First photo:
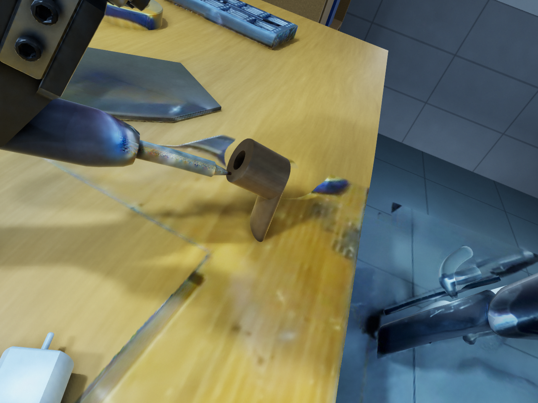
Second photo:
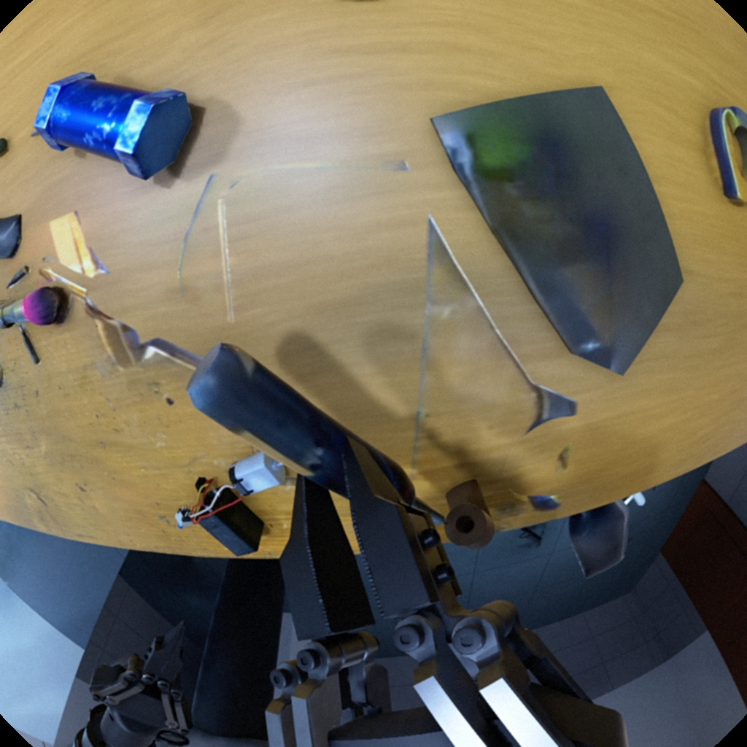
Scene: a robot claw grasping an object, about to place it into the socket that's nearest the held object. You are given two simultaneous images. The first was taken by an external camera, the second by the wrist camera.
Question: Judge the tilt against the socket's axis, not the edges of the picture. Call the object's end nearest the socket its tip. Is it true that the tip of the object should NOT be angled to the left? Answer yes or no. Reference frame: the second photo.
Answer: no
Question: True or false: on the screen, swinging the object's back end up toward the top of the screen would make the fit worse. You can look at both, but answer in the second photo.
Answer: True
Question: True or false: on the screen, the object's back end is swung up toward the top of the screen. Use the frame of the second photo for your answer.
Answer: True
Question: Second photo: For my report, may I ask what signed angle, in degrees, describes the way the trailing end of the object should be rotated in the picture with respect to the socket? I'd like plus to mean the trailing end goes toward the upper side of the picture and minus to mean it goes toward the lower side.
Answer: -7.4°
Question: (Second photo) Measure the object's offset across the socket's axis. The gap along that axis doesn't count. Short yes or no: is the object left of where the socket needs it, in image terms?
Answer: Yes
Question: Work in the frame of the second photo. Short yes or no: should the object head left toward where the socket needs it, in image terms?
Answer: No
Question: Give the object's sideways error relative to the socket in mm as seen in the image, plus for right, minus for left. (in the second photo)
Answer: -8.2 mm
